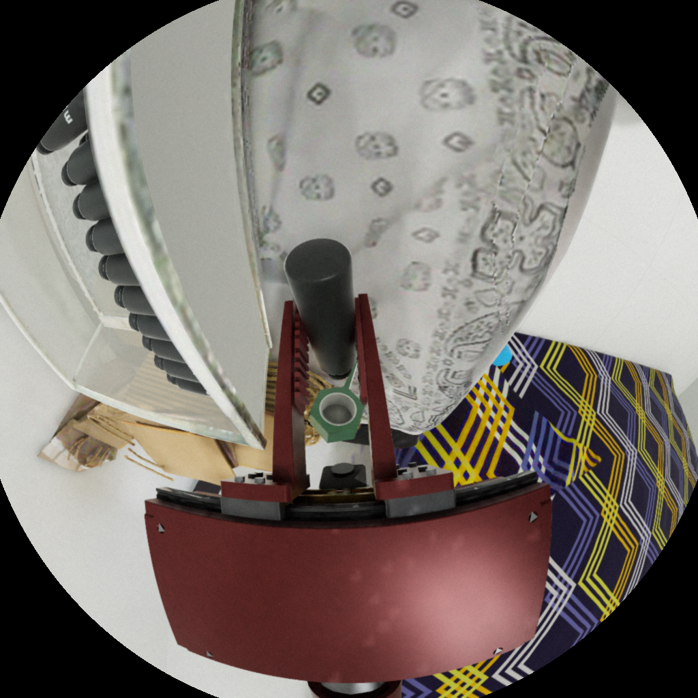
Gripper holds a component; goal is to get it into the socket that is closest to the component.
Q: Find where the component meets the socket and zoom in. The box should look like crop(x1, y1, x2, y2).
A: crop(210, 200, 430, 420)
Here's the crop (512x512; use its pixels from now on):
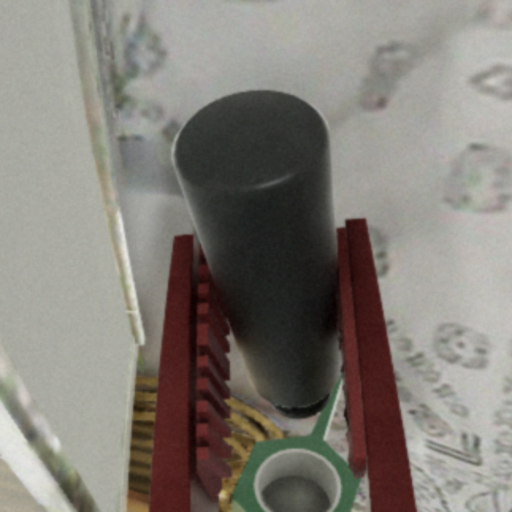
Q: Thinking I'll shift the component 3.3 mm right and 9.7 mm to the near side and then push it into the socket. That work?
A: No. Tilt the component's rear end 8° right and 12° to the far side, pivoting on its leading end. Then make that move, and slide it straight in.
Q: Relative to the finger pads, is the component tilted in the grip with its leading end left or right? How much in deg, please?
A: 0°
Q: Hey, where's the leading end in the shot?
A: (299, 391)
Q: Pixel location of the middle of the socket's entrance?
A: (297, 485)
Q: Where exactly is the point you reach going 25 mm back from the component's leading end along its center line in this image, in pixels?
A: (289, 344)
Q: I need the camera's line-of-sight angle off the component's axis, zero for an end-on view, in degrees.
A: 25°
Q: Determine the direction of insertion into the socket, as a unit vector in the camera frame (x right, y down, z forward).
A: [-0.11, 0.64, 0.76]
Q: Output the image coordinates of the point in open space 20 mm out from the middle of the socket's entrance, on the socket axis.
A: (303, 452)
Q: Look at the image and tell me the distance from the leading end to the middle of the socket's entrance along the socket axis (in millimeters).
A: 34.9 mm
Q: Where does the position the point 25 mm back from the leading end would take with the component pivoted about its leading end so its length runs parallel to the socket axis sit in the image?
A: (308, 327)
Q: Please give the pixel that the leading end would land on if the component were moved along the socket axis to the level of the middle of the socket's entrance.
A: (291, 456)
